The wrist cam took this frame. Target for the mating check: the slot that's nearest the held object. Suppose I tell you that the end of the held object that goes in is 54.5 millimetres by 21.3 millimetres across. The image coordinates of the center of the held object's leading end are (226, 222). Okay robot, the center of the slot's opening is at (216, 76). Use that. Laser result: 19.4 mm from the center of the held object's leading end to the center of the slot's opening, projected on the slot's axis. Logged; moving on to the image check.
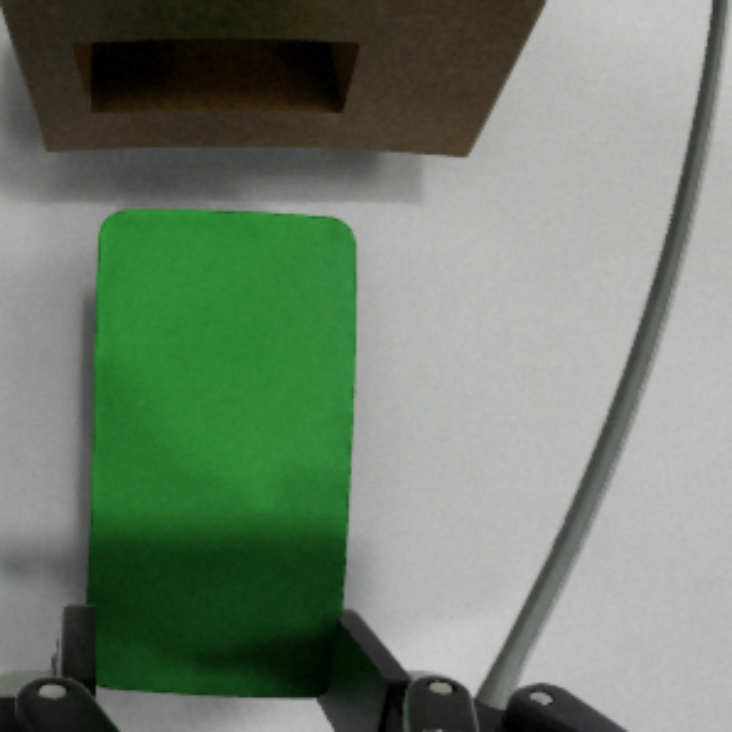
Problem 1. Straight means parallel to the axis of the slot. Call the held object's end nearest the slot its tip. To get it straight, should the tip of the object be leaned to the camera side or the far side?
Lean it 16° to the far side.

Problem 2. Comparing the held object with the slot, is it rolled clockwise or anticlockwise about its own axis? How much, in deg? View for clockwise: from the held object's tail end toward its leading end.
0°
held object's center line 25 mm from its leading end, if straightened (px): (231, 325)
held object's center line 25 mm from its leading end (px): (225, 333)

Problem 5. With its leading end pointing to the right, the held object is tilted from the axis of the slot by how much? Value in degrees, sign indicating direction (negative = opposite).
+3

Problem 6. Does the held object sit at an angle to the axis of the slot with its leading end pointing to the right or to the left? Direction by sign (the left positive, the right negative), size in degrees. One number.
-3
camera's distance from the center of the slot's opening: 16.2 cm

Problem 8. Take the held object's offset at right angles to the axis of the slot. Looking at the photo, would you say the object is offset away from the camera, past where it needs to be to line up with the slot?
Yes

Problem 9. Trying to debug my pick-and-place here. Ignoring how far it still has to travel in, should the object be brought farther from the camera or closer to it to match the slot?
Closer
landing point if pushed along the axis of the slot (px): (222, 152)
